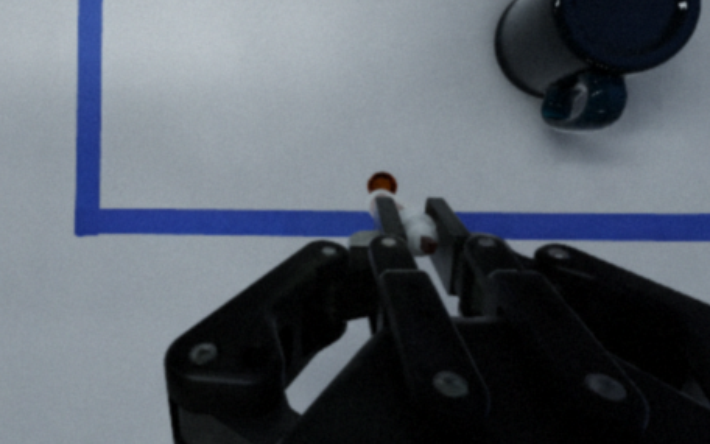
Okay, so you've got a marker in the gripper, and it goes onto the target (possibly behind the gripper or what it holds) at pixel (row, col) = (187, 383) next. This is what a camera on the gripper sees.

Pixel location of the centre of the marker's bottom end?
[381, 203]
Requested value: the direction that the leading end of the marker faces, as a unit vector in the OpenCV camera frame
[0.01, -0.02, 1.00]
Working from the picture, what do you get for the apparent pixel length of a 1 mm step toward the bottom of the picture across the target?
1.7
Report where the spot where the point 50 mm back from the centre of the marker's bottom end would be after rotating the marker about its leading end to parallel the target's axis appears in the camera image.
[391, 214]
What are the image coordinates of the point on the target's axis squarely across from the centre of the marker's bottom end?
[383, 187]
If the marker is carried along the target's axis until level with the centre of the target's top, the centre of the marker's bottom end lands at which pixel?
[380, 203]
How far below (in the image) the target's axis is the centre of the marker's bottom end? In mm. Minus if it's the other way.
10
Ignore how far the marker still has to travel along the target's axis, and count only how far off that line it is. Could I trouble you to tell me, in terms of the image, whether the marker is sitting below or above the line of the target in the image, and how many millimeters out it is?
Below, 10 mm
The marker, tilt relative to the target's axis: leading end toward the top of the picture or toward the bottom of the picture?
up
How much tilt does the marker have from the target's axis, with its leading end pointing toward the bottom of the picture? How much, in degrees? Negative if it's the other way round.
-2
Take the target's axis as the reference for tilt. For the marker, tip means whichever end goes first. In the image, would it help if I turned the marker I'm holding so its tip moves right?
Yes
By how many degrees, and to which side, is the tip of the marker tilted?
3° to the left
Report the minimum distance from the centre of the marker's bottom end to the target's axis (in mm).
10 mm
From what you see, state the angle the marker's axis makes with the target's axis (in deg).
3°
